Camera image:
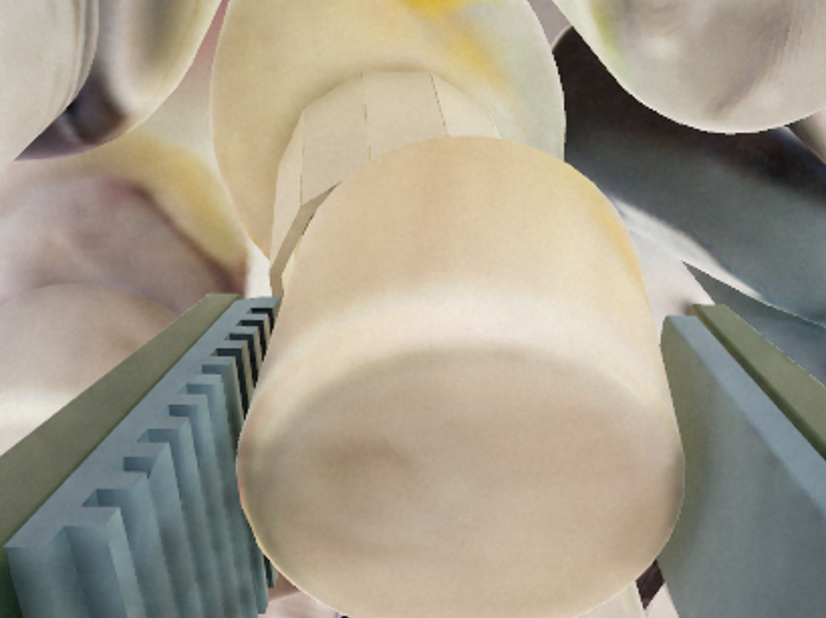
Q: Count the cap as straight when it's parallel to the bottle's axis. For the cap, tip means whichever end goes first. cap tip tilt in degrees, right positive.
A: 7

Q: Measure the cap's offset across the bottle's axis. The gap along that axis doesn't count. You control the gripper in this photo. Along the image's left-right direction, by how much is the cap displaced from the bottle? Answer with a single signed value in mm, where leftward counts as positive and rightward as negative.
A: -6.0 mm

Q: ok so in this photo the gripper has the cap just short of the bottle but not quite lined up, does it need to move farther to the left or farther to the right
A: farther to the left

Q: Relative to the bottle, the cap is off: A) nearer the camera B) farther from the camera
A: A

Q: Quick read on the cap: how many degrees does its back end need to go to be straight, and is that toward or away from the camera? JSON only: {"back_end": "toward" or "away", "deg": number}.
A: {"back_end": "away", "deg": 2}
